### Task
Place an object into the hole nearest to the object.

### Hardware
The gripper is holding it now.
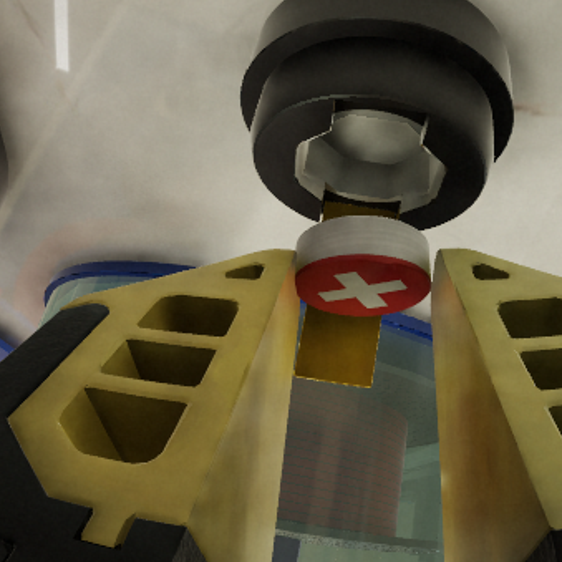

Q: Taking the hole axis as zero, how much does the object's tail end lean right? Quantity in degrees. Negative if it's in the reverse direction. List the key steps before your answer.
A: Leading end at (362, 248)
10 mm back along its center line: (361, 302)
If it were straight, that would be at (355, 302)
The difference has a component of 6.7 px right
At about 6.4 px/mm, that's 6.7 / 6.4 = 1.0 mm
Its tail end leans asin(1.0 / 10) = 6° that way, so its leading end points left
So: 6
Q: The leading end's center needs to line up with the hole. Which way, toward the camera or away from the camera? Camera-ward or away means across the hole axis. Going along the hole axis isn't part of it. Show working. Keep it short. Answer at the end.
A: Leading end at (362, 248), hole at (369, 169)
Gap along the axis ≈ 12.9 mm
Pushed straight in, it lands at (370, 186)
Its miss has a component of 16.1 px away from the camera
Scale that way ≈ 3.28 px/mm
Offset = 16.1 / 3.28 = 4.9 mm
So: toward
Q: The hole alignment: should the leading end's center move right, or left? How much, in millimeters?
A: 0.7 mm left
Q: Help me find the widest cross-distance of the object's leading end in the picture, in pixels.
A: 133
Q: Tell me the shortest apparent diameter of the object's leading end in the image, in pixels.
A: 63
